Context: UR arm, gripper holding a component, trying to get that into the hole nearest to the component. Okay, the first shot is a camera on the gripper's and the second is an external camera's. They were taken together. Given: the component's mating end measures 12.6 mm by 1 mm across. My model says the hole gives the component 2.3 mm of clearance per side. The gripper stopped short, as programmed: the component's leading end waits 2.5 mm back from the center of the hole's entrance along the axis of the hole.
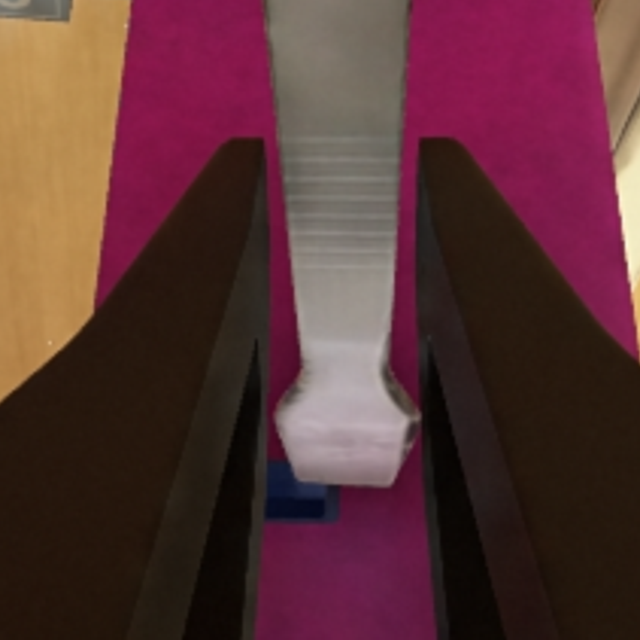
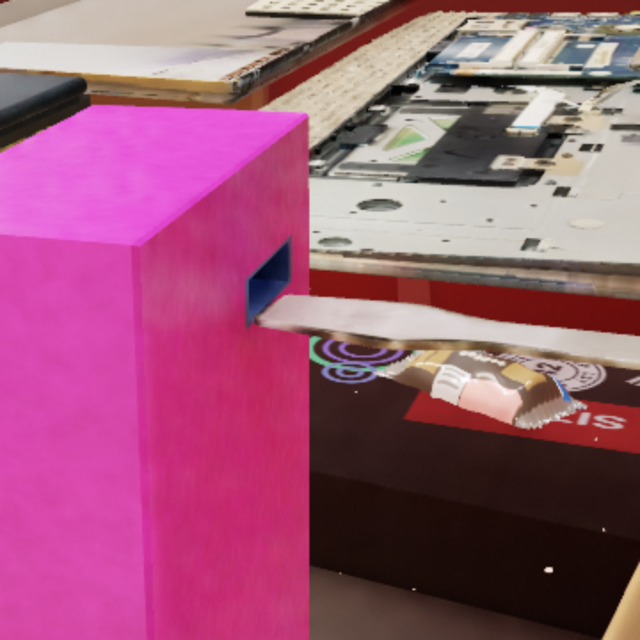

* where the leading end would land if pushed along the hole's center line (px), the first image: (346, 492)
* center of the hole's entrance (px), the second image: (269, 280)

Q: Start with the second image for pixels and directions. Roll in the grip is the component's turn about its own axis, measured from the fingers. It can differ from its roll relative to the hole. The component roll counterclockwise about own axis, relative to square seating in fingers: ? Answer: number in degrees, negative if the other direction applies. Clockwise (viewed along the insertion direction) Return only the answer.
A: -1
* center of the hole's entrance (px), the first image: (244, 490)
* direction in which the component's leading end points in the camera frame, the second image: [-0.89, -0.10, 0.45]
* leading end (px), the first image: (345, 483)
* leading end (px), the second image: (263, 309)
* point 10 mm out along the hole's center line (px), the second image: (347, 287)
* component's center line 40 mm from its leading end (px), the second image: (620, 349)
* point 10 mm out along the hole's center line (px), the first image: (238, 453)

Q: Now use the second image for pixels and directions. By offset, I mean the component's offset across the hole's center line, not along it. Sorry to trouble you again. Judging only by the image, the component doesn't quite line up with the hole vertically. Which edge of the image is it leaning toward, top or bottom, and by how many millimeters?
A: Bottom, 3.6 mm

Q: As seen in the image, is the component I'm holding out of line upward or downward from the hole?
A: downward
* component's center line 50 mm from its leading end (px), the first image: (339, 239)

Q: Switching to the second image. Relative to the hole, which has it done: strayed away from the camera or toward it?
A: toward
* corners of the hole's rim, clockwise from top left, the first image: (166, 462), (326, 464), (325, 518), (161, 516)
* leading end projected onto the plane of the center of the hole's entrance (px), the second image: (243, 307)
